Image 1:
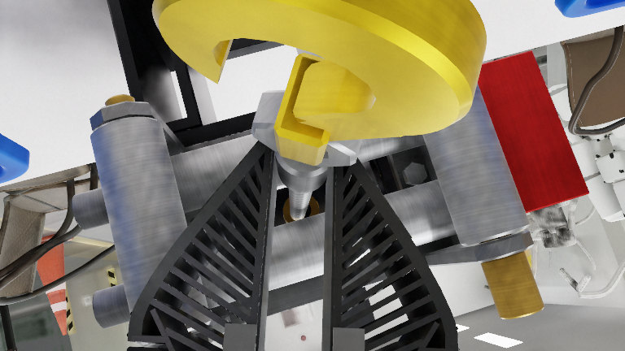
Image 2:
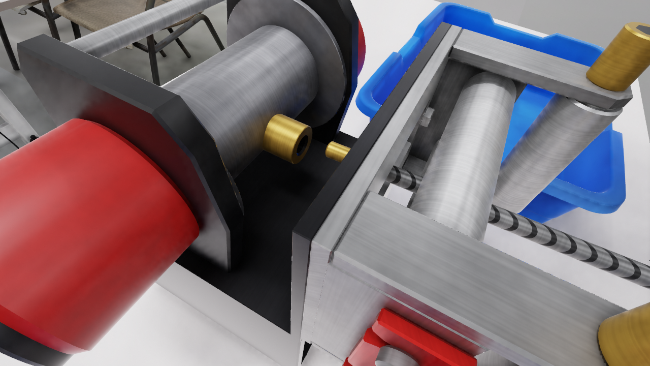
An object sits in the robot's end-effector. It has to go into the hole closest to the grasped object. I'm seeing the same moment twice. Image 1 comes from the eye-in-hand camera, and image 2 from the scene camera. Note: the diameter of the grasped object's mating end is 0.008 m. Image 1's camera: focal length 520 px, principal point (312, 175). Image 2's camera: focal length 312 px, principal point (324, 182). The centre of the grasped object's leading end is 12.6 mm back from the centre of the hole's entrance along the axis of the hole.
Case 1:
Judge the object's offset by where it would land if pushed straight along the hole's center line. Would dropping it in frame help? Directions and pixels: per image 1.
No

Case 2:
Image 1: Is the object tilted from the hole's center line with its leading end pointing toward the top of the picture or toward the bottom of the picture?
up

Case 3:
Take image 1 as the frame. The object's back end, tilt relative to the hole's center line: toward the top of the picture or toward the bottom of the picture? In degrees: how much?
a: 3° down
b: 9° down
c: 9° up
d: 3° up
a

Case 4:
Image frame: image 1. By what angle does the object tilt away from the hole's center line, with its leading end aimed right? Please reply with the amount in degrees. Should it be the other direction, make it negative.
0

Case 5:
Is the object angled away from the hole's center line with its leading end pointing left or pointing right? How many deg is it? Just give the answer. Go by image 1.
0°
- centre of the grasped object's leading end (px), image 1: (297, 213)
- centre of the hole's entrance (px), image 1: (301, 210)
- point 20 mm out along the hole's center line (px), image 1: (301, 204)
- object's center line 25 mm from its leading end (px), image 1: (298, 209)
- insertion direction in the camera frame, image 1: [-0.04, 0.20, 0.98]
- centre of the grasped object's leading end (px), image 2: (328, 148)
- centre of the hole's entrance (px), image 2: (302, 145)
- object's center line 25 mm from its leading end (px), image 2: (376, 168)
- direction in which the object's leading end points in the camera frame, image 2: [-0.89, -0.39, 0.26]
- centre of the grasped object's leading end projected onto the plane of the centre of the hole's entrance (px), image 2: (305, 138)
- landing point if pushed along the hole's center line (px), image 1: (297, 216)
